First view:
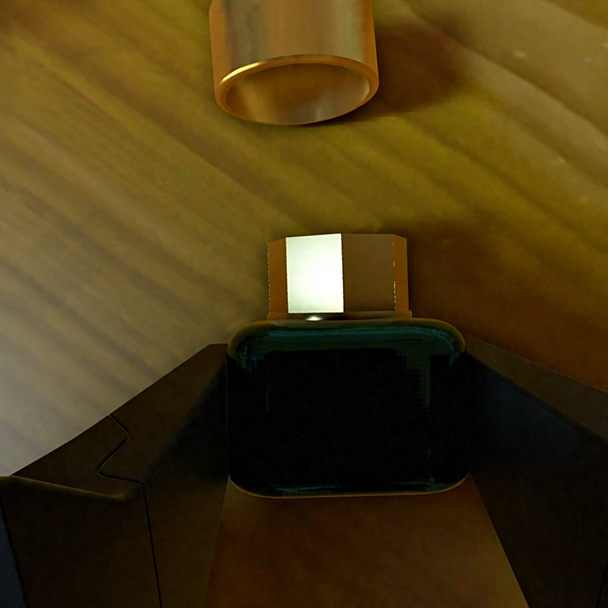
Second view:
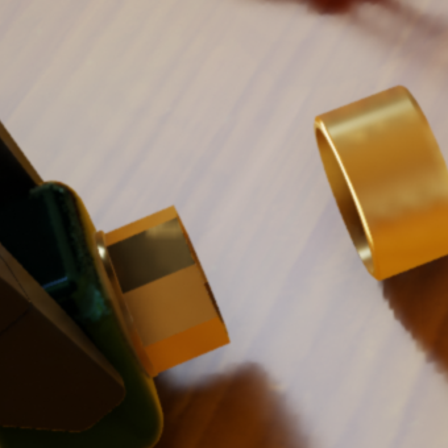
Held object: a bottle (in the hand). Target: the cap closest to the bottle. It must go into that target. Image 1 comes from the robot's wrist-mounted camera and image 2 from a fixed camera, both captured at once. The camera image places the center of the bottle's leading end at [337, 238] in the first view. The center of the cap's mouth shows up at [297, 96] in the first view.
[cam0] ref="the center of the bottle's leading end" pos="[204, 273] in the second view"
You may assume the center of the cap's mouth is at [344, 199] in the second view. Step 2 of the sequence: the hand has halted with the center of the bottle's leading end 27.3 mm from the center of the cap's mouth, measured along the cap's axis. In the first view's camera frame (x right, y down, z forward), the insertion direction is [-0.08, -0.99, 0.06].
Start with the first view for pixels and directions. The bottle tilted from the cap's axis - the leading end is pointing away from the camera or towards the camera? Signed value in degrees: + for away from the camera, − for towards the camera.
-3

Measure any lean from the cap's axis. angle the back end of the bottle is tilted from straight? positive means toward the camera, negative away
-3°

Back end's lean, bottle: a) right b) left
b

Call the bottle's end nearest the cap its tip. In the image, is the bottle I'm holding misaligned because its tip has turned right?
Yes

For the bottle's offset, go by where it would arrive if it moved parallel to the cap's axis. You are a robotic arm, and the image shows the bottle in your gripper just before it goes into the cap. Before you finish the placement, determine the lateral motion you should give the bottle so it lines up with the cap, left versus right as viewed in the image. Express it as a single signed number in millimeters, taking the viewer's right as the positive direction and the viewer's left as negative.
-5.1 mm

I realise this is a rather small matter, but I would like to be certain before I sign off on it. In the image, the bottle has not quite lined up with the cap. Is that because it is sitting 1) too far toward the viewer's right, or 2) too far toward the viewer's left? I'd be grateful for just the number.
1
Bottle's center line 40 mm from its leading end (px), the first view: [341, 456]
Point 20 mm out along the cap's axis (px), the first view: [306, 202]
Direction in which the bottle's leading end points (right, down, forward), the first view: [-0.02, -1.00, 0.01]
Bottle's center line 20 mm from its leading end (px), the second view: [93, 315]
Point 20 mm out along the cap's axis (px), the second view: [236, 241]
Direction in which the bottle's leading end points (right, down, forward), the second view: [0.93, -0.36, 0.05]
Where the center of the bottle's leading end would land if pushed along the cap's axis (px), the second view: [353, 215]
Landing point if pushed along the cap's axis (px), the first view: [324, 94]

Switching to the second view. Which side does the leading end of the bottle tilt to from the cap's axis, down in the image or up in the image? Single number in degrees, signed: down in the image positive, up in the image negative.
0
